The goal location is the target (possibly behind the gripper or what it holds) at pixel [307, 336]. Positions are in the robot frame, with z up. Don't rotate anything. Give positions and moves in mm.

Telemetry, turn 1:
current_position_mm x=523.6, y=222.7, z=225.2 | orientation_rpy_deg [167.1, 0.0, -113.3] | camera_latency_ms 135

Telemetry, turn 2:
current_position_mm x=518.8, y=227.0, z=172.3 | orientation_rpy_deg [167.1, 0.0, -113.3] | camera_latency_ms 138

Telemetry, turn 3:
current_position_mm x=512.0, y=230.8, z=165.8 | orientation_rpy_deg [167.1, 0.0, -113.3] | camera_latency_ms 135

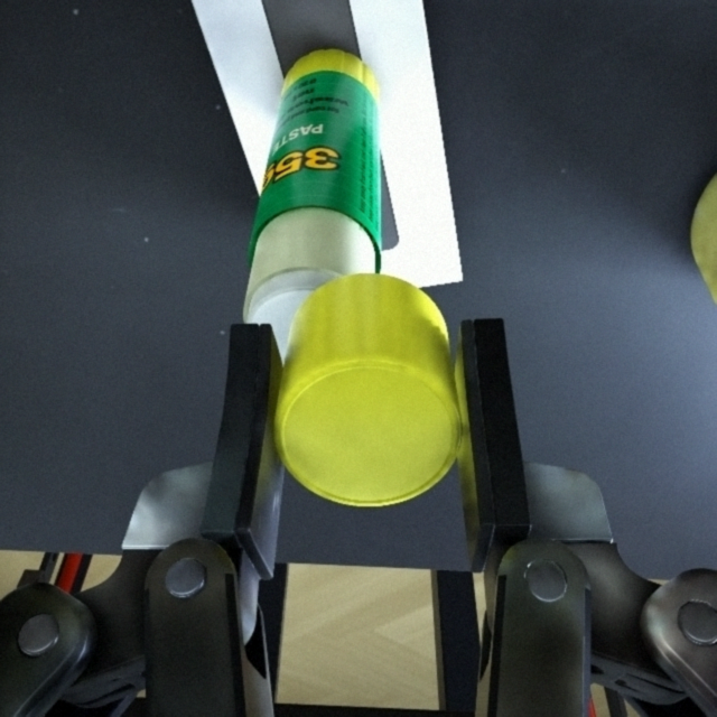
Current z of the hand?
165.8
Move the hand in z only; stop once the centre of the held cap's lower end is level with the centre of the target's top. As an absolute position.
x=512.0, y=230.8, z=160.0
